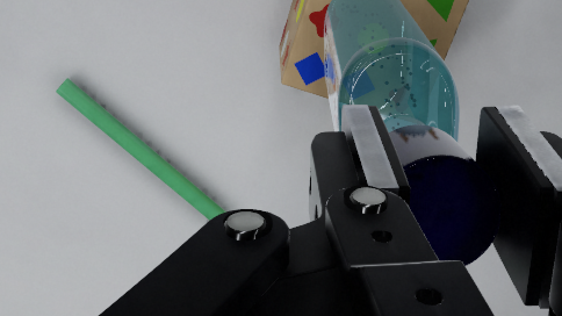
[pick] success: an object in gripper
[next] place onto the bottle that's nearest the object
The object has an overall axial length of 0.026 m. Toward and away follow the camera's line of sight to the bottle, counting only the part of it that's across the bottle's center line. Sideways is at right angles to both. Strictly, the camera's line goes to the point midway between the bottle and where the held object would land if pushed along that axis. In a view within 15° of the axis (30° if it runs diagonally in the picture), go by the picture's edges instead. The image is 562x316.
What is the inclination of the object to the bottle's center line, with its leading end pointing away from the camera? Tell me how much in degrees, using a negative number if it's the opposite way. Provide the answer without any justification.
6.8

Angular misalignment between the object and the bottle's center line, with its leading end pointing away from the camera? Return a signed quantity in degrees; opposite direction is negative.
6.8

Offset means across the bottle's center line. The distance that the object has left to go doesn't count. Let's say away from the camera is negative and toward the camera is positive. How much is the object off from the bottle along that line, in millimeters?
+6.6 mm

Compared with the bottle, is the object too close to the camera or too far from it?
Too close

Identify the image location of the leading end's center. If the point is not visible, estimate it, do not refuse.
(415, 175)

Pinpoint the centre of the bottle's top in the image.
(404, 145)

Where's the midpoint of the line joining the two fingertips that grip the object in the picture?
(420, 157)

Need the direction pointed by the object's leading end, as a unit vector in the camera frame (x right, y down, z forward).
[0.03, -0.26, 0.96]

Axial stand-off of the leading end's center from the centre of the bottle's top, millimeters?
32.3 mm

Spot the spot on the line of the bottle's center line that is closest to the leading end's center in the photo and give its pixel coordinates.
(424, 201)

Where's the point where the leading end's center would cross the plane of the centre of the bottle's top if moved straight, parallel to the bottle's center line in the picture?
(395, 122)
